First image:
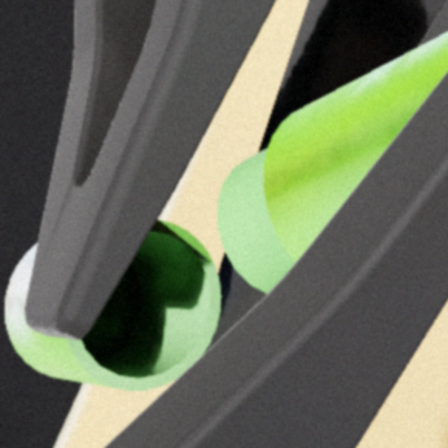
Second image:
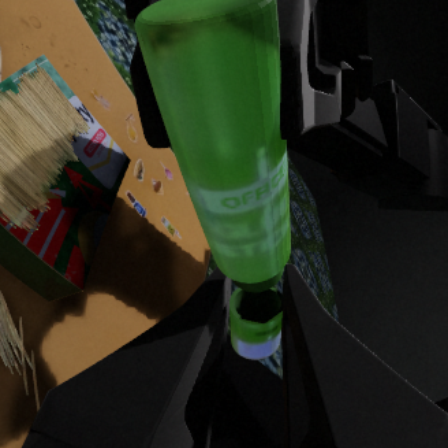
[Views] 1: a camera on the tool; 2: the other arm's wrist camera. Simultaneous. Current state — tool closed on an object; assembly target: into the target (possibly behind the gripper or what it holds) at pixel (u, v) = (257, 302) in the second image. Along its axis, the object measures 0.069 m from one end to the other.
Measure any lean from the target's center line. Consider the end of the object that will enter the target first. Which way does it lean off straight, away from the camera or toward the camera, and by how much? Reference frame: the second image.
Away from the camera, 18°

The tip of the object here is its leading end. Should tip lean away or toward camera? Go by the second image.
toward

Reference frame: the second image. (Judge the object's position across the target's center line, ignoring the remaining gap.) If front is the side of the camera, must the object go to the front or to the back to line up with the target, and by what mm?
To the back, 9 mm.

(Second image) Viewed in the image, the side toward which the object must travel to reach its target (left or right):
Right

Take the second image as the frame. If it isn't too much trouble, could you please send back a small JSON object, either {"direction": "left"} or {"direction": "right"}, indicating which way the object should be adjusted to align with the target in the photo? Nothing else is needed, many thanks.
{"direction": "right"}

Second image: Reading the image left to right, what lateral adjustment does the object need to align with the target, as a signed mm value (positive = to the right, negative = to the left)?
+1 mm

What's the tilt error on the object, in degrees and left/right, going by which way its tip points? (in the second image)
6° right
